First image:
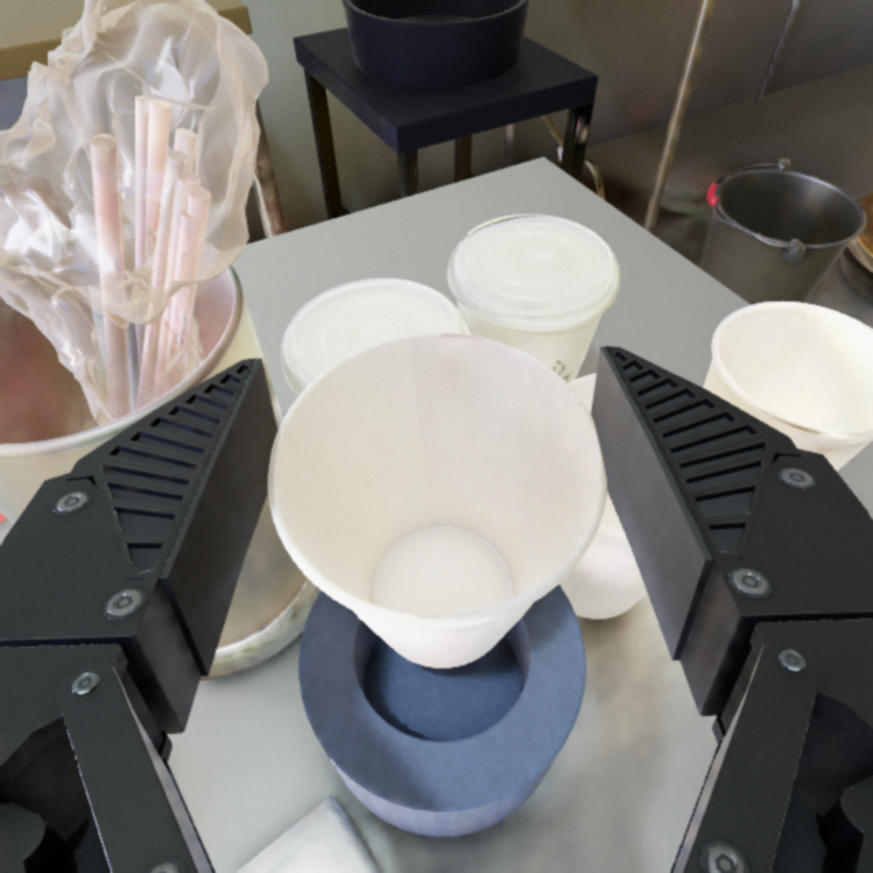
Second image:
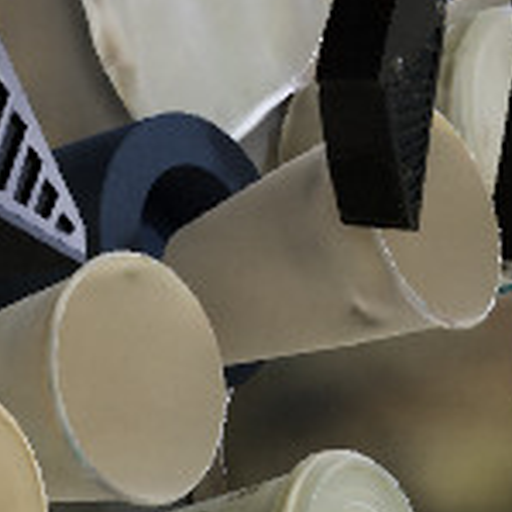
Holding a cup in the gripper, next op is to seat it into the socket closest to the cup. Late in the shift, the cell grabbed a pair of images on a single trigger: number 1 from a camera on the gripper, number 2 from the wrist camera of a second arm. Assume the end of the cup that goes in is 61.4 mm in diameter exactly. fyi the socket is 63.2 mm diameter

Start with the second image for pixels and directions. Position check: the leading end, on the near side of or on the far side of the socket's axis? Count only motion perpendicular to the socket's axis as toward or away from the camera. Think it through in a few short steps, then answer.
The second image: leading end at [209, 295], socket at [199, 250]
The first image: leading end at [442, 595], socket at [442, 645]
Let g be the gap along the axis, d the offset away from the second image's camera, and s the offset downward in the second image
s ≈ 16.5 mm
In the second image it looks -0.2 mm out along the axis: 0.77 g + 0.64 d - 0.01 s = -0.2
In the first image it looks 0.3 mm across the axis (right is positive): -0.96 d - 0.29 s = 0.3
Solving: g = 4.4 mm, d = -5.3 mm
Final answer: Near side
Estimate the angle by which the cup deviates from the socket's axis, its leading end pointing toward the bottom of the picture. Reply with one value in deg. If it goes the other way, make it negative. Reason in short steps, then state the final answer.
Leading end at [209, 295]
50 mm back along its center line: [318, 254]
If it were straight, that would be at [318, 269]
The difference has a component of 14.7 px toward the top of the picture
At about 2.93 px/mm, that's 14.7 / 2.93 = 5.0 mm
Its rear end leans asin(5.0 / 50) = 6° that way, so its leading end points toward the bottom of the picture
Final answer: 6
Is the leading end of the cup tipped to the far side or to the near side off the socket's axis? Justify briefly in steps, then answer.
If it were straight, the cup would be seen about 50° from end-on
It's seen about 53° from end-on
Its rear end leans 53 - 50 = 3° to the far side, so its leading end points to the near side
Final answer: Near side
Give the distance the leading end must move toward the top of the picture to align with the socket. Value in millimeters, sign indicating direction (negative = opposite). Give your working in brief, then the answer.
Leading end at [209, 295], socket at [199, 250]
Gap along the axis ≈ 4.4 mm
Pushed straight in, it lands at [200, 297]
Its miss has a component of 45.9 px toward the bottom of the picture
Scale that way ≈ 2.79 px/mm
Offset = 45.9 / 2.79 = 16.5 mm
Final answer: 16.5
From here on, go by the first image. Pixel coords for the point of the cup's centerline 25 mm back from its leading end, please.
[441, 570]
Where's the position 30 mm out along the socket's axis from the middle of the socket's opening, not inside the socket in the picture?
[441, 611]
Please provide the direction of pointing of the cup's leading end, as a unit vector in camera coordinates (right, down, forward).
[0.02, 0.55, 0.84]
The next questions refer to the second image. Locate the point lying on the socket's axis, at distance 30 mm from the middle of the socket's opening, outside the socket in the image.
[262, 233]
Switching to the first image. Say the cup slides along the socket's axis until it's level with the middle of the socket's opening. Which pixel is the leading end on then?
[442, 600]
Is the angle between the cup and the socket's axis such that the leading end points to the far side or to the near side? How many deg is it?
Far side, 6°
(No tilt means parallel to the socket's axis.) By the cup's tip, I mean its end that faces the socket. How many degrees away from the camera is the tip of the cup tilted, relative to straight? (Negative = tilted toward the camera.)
6°
